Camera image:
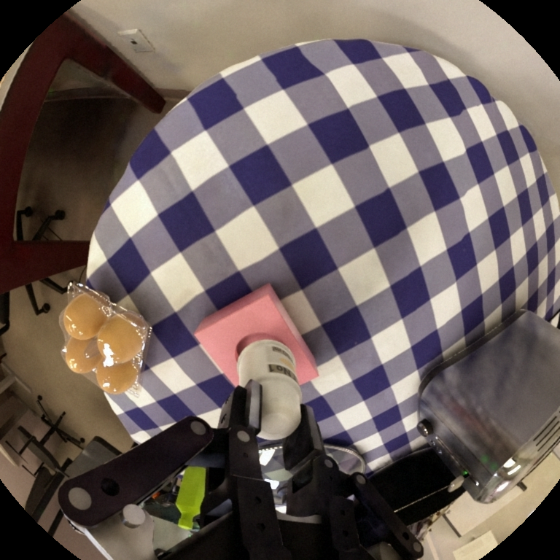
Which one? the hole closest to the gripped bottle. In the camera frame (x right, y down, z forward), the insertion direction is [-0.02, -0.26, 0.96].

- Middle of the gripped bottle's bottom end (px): (266, 366)
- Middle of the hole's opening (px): (261, 355)
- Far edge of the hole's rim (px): (260, 376)
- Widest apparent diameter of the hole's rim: 54 px
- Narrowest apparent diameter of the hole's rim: 44 px
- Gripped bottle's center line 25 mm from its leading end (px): (268, 381)
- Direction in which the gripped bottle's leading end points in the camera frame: [-0.11, -0.09, 0.99]
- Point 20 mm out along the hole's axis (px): (260, 369)
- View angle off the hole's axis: 34°
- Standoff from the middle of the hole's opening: 23.9 mm
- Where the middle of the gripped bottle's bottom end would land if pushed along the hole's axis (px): (267, 350)
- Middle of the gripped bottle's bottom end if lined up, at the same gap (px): (260, 372)
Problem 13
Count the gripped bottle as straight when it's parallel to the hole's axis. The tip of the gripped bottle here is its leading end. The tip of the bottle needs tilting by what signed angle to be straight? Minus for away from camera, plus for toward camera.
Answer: +11°
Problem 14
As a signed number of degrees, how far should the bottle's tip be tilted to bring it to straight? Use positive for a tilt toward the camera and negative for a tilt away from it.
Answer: +11°
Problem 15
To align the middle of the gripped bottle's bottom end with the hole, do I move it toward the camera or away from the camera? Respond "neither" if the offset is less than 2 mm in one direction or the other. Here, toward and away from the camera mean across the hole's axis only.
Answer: Away
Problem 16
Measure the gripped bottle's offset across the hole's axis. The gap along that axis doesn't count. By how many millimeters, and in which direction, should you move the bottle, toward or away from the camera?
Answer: 6.3 mm away from the camera
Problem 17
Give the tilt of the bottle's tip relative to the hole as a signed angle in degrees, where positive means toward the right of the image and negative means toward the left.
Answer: -4°
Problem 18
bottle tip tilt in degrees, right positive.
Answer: -4
